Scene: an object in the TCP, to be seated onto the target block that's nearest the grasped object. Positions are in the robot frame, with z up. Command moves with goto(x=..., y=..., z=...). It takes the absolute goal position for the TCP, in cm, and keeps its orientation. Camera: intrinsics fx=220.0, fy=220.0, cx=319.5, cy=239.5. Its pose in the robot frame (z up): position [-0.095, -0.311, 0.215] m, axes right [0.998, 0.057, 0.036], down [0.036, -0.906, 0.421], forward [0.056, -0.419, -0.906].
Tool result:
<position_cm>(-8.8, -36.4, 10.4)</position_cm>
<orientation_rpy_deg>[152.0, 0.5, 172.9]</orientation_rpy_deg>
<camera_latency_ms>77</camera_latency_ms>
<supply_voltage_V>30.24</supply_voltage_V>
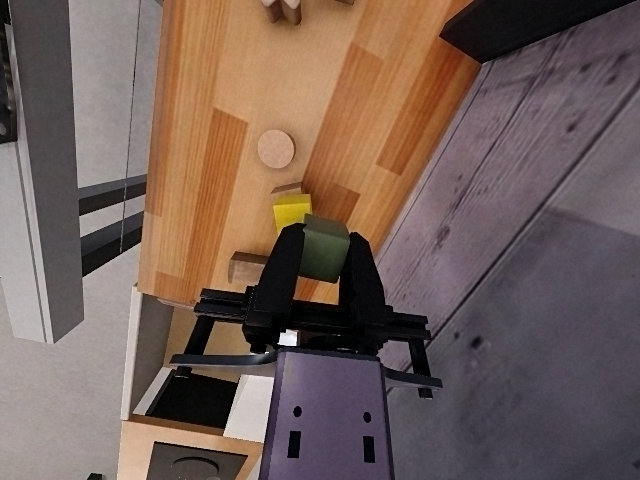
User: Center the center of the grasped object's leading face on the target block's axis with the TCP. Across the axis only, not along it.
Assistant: goto(x=-10.6, y=-36.5, z=10.4)
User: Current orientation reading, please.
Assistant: [152.0, 0.5, 172.9]
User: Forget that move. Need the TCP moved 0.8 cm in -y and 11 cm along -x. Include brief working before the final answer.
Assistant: Now at (-8.8, -36.4, 10.4)
Move by (-11.0, -0.8, 0.0)
x: -8.8 - 11.0 = -19.8
y: -36.4 - 0.8 = -37.2
z: 10.4 + 0.0 = 10.4
So: goto(x=-19.8, y=-37.2, z=10.4)
